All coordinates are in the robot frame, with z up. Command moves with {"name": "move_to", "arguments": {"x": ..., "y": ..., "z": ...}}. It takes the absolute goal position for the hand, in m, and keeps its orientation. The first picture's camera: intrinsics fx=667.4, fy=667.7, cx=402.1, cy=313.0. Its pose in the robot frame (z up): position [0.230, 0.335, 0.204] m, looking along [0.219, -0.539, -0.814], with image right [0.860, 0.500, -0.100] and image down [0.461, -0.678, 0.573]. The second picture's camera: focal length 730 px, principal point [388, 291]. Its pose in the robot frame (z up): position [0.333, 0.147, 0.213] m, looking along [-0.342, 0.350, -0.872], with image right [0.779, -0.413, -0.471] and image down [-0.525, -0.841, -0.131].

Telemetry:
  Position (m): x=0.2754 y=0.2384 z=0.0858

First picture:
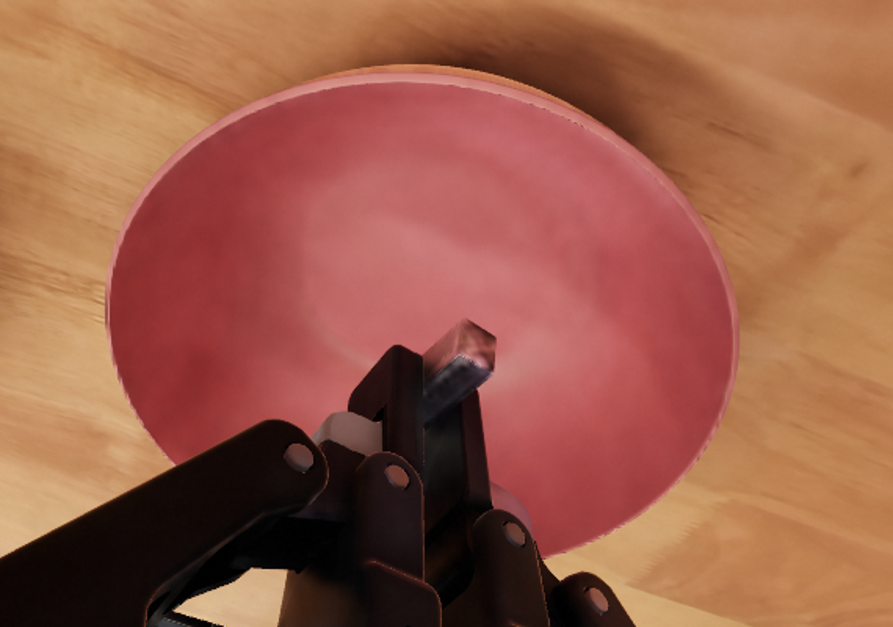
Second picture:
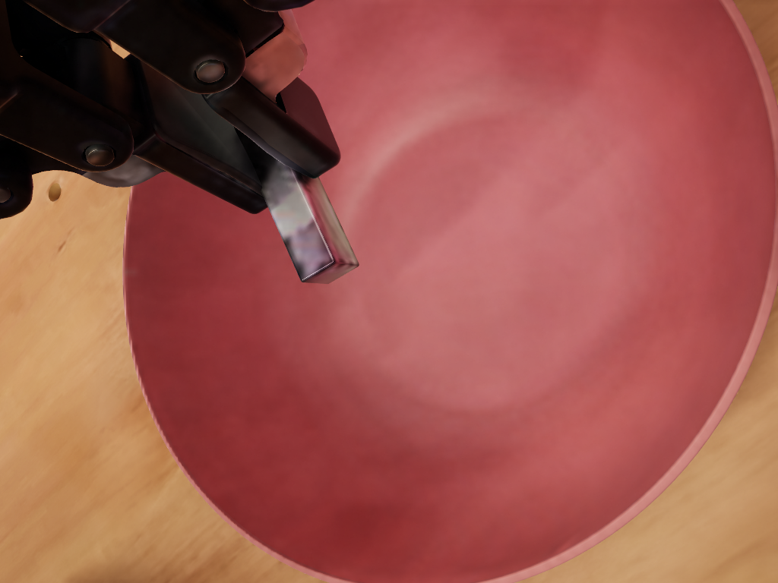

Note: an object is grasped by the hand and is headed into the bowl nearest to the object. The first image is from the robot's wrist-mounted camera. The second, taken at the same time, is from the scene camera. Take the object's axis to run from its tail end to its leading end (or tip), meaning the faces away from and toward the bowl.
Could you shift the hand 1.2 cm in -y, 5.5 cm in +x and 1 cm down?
{"name": "move_to", "arguments": {"x": 0.3304, "y": 0.2264, "z": 0.0758}}
